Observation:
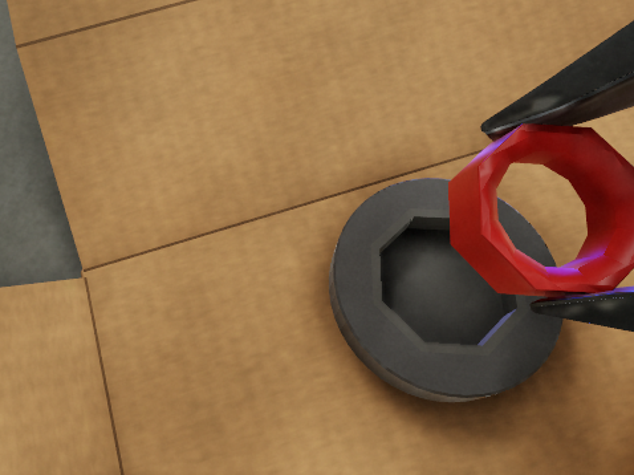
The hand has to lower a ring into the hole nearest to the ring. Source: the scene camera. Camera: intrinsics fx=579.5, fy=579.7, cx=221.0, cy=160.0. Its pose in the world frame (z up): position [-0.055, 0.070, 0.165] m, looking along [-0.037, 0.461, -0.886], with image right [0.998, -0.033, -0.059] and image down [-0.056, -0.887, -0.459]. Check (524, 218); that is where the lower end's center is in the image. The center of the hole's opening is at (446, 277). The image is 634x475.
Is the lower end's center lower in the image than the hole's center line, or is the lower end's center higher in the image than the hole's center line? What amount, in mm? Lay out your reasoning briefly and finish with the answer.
Lower end at (524, 218), hole at (446, 277)
Gap along the axis ≈ 31.5 mm
Pushed straight in, it lands at (475, 263)
Its miss has a component of 14.1 px up in the image
Scale that way ≈ 3.83 px/mm
Offset = 14.1 / 3.83 = 3.7 mm
Answer: 3.7 mm higher

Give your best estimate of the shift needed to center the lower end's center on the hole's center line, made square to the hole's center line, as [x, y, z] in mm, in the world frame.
[-8.2, -3.4, 0.0]

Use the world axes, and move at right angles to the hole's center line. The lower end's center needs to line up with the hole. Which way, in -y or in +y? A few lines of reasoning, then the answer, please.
Move right ≈ -8.1 mm, along [1.00, -0.03, 0.00]
Move down in the image ≈ 3.7 mm, along [-0.03, -1.00, 0.00]
y: -8.1 × -0.03 + 3.7 × -1.0 = -3.5 mm
Answer: -y

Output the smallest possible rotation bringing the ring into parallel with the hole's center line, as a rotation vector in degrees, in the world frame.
[-13, -3, 0]

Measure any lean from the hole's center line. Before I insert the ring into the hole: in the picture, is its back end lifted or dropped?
Dropped

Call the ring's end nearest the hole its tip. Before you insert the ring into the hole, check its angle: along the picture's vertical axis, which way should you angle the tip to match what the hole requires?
Down

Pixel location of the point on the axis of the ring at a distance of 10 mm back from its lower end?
(550, 210)

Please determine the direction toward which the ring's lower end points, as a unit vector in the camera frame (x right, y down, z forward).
[-0.01, 0.26, 0.97]

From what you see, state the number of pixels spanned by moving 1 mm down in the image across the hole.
3.9

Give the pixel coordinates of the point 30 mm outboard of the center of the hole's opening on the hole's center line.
(486, 238)

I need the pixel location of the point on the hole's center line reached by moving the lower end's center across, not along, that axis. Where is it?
(489, 235)
